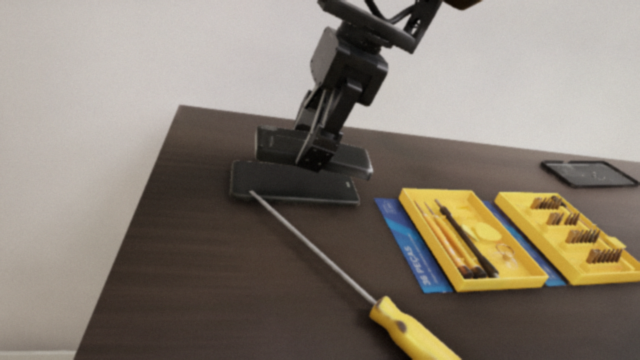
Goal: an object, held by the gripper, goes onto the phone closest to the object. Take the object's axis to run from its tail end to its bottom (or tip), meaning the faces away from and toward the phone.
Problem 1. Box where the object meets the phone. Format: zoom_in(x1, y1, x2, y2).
zoom_in(160, 50, 400, 290)
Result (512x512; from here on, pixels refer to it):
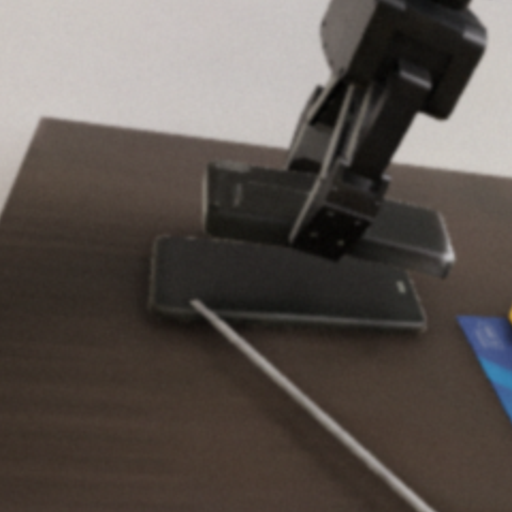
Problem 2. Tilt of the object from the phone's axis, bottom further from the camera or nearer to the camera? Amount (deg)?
Nearer, 1°
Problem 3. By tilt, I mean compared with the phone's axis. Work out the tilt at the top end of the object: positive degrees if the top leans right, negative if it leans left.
+3°
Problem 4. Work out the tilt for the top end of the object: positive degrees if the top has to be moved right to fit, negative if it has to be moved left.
-3°
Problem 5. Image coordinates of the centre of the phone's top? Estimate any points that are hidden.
(288, 278)
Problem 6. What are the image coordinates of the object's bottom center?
(323, 228)
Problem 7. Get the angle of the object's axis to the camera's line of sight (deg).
62°
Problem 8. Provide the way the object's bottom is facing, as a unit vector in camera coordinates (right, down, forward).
[-0.24, 0.82, 0.52]
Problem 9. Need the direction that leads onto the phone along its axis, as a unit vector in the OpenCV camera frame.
[-0.19, 0.82, 0.54]
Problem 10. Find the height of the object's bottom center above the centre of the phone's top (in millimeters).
36 mm
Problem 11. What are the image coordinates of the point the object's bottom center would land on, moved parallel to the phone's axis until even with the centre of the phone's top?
(311, 283)
